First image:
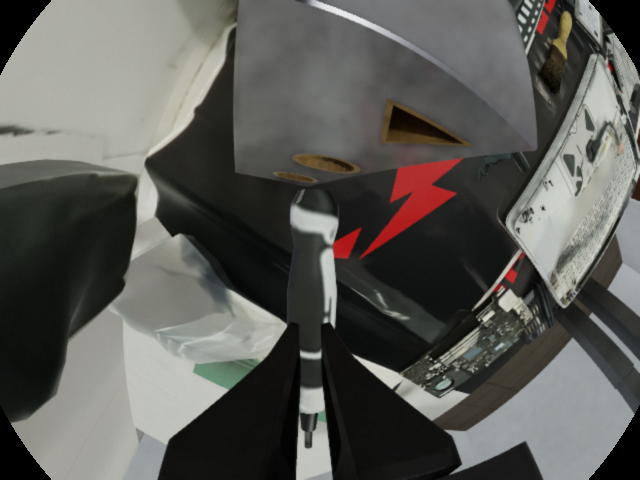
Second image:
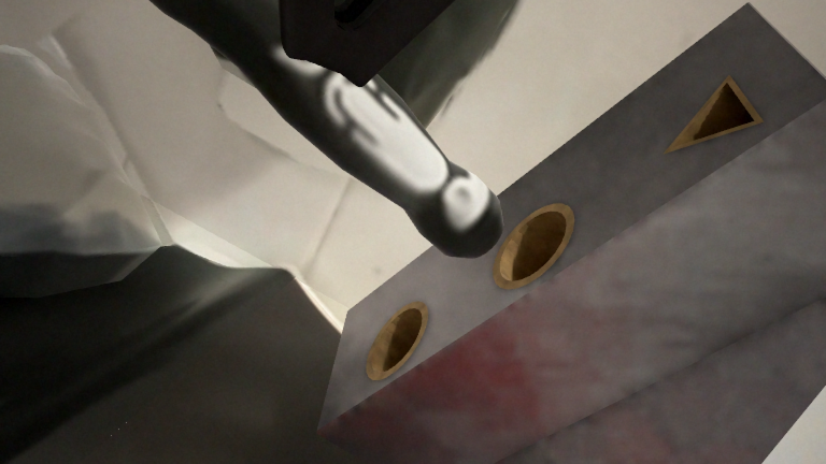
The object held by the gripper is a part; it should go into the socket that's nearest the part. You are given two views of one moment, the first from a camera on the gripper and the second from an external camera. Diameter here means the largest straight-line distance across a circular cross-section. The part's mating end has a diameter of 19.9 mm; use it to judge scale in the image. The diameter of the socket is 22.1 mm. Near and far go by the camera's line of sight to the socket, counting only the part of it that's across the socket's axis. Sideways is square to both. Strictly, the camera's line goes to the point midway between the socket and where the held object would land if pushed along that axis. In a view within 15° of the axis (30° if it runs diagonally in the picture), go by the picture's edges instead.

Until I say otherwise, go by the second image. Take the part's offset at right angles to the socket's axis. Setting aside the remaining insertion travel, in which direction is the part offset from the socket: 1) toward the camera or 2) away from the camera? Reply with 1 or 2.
2
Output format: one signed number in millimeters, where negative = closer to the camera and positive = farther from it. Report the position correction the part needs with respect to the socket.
-3.3
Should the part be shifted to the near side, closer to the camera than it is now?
Yes
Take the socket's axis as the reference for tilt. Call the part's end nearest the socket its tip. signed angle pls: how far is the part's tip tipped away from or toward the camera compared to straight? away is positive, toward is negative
+9°
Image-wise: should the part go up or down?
Up
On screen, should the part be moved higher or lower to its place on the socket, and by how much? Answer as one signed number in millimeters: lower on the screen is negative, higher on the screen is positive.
+6.6 mm
